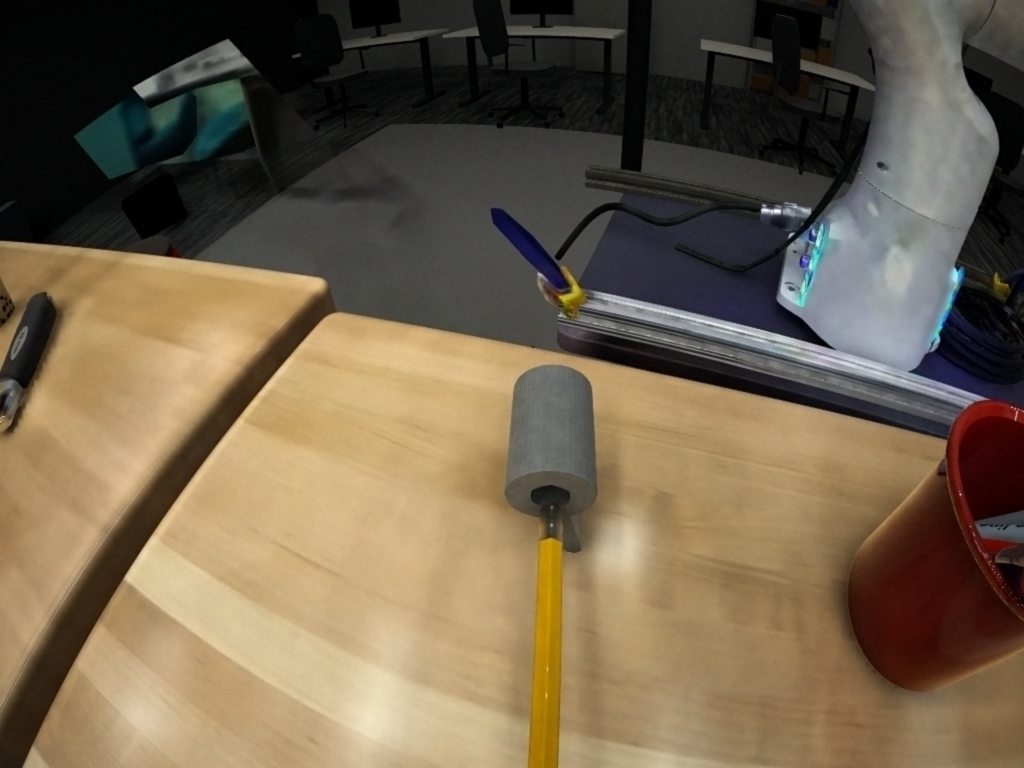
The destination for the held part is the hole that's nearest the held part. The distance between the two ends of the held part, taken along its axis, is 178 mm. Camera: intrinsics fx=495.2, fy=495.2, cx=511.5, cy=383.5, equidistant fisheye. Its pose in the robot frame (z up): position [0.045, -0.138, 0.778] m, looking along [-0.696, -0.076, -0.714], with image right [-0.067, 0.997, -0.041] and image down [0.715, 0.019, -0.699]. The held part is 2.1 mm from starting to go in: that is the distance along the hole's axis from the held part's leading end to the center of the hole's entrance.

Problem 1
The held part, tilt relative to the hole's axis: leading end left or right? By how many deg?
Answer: 0 degrees

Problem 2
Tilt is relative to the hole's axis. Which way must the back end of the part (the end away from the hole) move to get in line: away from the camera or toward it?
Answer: Away from the camera

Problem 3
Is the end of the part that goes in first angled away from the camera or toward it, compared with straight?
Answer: away

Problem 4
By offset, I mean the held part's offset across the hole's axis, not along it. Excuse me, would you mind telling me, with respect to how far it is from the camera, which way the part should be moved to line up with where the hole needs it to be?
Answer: Nearer the camera

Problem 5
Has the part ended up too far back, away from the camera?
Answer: Yes

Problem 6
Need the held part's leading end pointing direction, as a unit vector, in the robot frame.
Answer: [-0.99, -0.01, -0.15]

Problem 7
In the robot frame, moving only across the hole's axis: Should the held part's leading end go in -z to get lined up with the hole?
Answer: no

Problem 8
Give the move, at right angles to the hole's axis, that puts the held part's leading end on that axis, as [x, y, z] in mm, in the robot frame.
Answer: [0.0, -0.2, 3.3]

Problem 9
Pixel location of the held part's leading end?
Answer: [551, 507]

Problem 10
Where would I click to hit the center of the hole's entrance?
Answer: [550, 496]

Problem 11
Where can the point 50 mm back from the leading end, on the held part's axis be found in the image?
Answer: [547, 653]

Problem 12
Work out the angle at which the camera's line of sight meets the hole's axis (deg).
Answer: 59 degrees

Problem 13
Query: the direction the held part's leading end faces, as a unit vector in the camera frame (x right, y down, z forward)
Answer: [0.07, -0.60, 0.80]

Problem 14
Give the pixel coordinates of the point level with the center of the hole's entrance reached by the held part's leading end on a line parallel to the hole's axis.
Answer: [551, 501]
